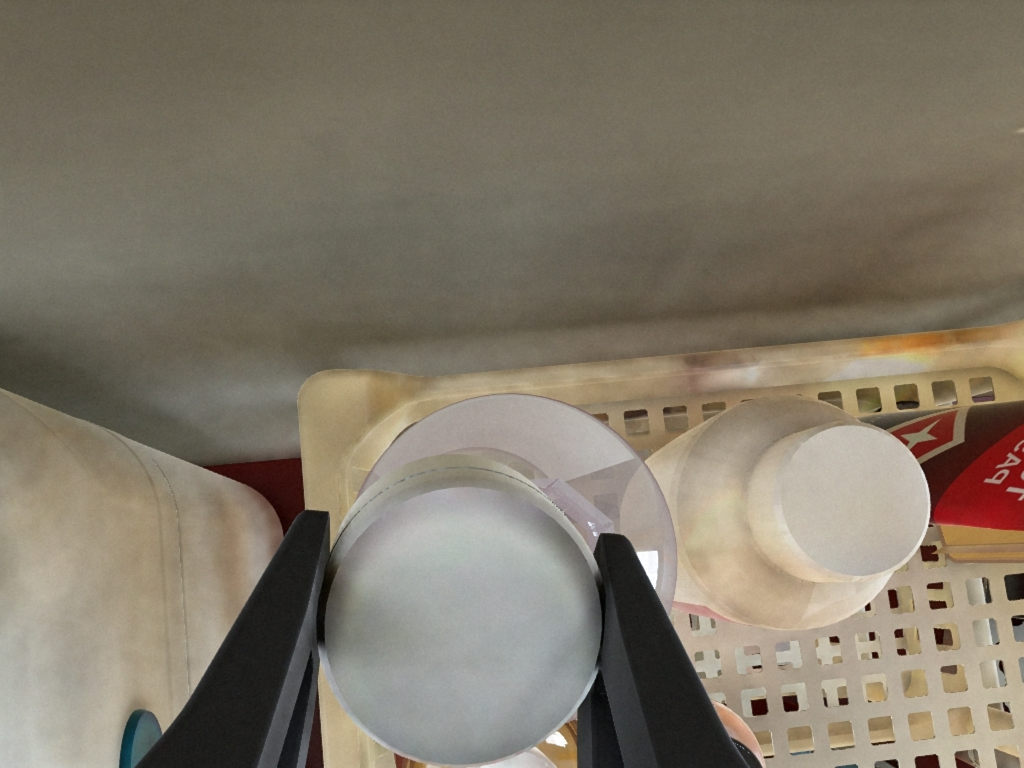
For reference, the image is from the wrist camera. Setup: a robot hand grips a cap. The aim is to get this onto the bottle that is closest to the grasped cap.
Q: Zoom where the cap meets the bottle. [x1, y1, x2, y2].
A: [150, 228, 690, 768]
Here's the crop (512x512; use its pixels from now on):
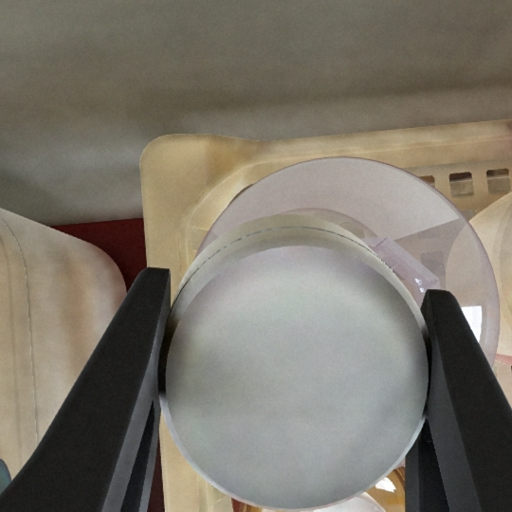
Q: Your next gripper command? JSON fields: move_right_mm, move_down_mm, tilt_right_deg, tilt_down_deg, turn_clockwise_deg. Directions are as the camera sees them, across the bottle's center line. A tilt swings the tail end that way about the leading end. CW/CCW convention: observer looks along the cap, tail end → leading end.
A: {"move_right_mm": 12.0, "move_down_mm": -1.6, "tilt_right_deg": -2, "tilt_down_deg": -10, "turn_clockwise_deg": 0}
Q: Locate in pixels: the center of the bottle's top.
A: (363, 320)
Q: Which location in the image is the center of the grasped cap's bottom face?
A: (287, 331)
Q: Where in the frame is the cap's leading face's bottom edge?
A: (285, 449)
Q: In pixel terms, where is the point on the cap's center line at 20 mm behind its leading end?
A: (294, 363)
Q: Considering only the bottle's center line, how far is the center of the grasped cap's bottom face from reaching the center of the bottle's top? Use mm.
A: Can't tell exactly when looking along the axis: roughly 10 to 27 mm. A look from the side would help.
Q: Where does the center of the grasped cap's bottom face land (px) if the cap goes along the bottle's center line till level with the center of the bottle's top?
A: (286, 330)
